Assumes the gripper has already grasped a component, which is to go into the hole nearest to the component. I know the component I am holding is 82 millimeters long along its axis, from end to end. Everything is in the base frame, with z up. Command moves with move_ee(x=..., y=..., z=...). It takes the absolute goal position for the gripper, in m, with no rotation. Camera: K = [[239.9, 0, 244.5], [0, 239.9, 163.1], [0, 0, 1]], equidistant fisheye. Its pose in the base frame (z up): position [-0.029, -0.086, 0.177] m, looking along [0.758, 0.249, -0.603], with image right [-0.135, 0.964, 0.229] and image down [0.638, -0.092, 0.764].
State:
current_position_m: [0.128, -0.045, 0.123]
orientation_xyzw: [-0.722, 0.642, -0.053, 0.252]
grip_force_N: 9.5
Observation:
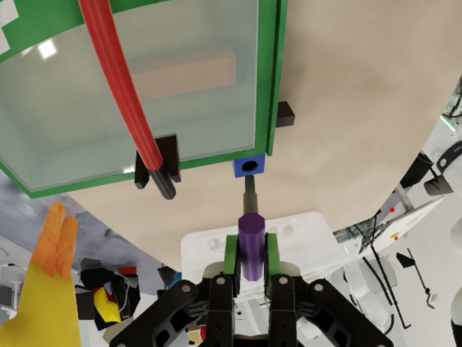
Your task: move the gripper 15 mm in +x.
move_ee(x=0.143, y=-0.045, z=0.123)
